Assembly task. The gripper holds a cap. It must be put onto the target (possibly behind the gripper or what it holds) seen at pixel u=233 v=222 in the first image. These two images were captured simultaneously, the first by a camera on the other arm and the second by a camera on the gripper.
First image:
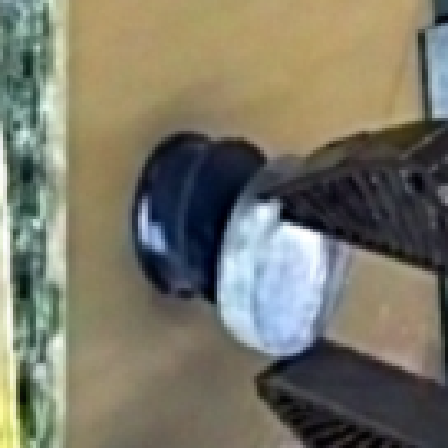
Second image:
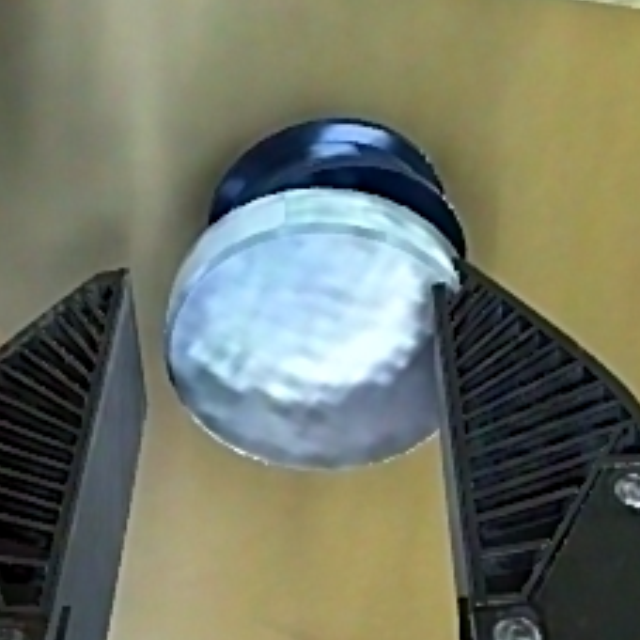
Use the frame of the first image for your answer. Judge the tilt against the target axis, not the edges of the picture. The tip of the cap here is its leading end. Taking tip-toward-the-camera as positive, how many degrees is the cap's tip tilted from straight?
4.2 degrees
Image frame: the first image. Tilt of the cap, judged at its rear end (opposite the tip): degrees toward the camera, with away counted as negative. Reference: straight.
-4.2°
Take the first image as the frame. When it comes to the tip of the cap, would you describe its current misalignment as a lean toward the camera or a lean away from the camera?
Toward
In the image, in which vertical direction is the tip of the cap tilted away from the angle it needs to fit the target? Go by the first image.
Up
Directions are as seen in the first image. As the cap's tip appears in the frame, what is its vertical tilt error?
Tip tilted up
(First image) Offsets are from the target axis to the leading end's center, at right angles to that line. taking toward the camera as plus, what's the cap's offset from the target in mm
-2 mm
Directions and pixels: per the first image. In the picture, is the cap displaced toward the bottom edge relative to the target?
Yes
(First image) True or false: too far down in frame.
True
